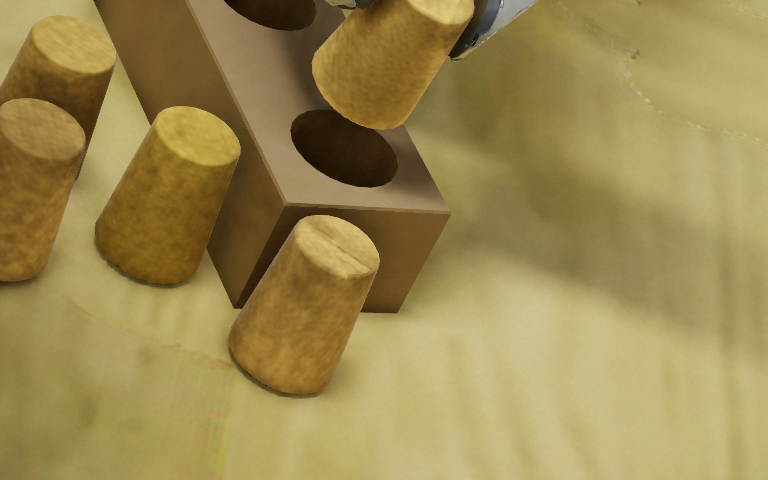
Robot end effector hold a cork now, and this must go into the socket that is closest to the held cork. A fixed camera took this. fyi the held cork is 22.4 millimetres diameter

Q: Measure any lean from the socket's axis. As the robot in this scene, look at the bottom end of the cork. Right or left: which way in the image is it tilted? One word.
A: left
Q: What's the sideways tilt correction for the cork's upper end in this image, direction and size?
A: Left, 9°
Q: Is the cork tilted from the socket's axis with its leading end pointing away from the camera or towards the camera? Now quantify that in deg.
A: away, 6°
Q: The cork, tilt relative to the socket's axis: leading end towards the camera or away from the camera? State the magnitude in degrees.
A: away, 6°
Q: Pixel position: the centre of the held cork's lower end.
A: [359, 87]
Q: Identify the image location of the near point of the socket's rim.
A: [329, 177]
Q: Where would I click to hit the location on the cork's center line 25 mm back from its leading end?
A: [422, 6]
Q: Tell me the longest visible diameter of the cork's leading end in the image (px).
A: 113 px
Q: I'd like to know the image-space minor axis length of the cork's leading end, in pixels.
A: 69 px
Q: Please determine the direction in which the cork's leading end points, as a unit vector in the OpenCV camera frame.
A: [-0.49, 0.59, 0.64]
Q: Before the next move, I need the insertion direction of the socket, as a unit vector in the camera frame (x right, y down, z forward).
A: [-0.38, 0.72, 0.57]
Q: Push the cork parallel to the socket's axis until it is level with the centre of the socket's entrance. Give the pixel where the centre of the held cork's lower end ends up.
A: [332, 142]
